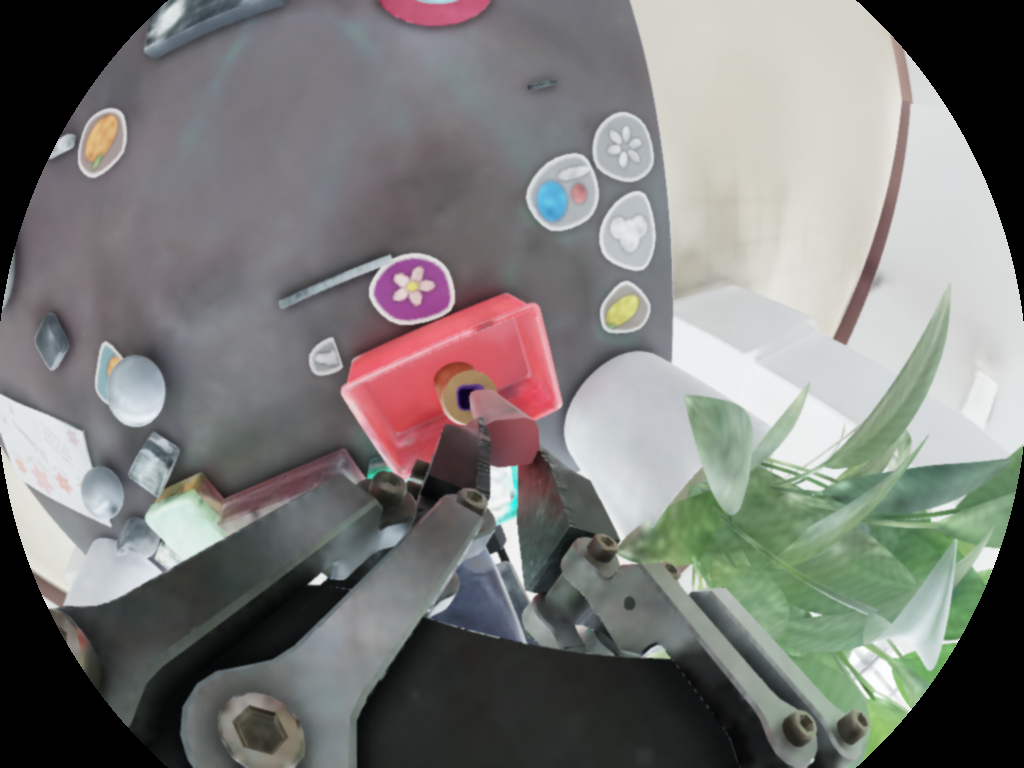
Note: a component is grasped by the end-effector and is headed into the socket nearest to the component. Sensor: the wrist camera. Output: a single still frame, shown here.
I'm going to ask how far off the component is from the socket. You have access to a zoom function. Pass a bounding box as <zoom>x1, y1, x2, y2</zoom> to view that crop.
<zoom>420, 360, 520, 460</zoom>
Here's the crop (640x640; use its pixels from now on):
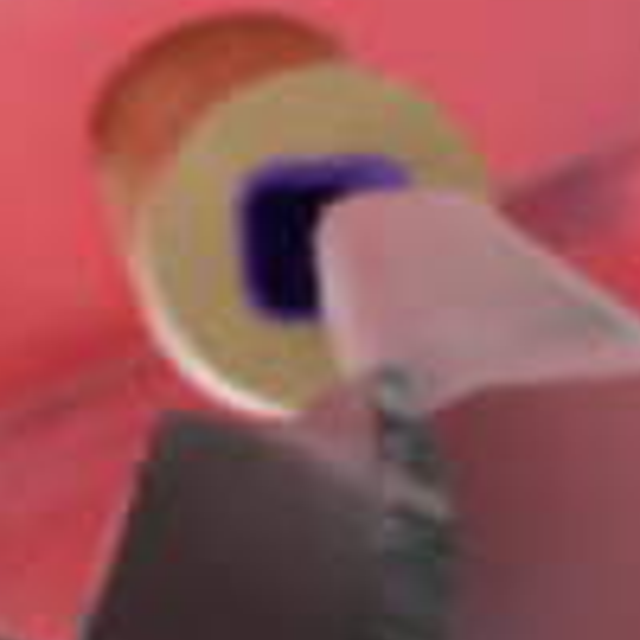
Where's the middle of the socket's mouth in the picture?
x=327, y=239
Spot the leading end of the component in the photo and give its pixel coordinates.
x=401, y=262
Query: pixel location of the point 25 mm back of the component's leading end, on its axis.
x=421, y=291
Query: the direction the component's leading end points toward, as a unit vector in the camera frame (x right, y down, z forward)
[-0.15, -0.05, 0.99]
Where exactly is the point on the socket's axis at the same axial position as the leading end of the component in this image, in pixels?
x=360, y=224
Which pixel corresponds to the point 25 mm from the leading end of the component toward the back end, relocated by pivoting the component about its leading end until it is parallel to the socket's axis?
x=455, y=245
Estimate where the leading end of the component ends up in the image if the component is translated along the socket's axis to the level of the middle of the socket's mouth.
x=365, y=274
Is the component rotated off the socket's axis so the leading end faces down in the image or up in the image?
up
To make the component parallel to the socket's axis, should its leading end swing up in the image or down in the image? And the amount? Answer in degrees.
10 degrees down
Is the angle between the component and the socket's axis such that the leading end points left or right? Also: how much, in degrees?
7 degrees right
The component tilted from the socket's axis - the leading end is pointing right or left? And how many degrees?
7 degrees right
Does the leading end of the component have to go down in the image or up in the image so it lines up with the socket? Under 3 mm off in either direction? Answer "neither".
up
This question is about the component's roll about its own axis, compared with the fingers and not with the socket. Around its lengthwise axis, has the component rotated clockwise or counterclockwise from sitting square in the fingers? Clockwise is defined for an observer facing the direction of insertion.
counterclockwise
